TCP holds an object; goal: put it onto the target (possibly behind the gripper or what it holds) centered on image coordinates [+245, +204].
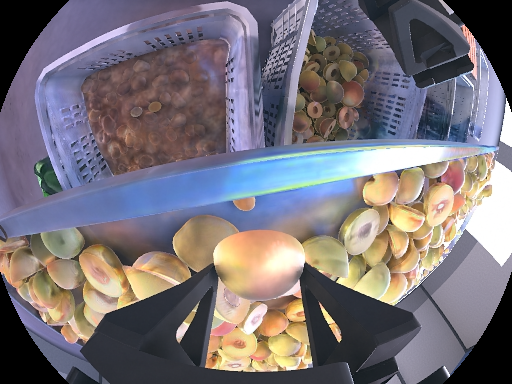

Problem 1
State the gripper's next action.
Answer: Tilt the object's rear end 14.8° right and 2.3° to the near side, pivoting on its leading end. Shift the object 3.1 mm right and 4.1 mm to the near side. Then guide it straight on.
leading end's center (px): (259, 258)
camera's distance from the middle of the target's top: 15.0 cm
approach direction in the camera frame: [-0.24, -0.50, 0.83]
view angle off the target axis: 36.4°
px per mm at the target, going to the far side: 1.0
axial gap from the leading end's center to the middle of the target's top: 52.3 mm
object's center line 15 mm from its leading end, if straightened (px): (266, 278)
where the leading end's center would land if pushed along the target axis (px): (243, 209)
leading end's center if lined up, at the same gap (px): (263, 253)
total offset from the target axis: 5.1 mm
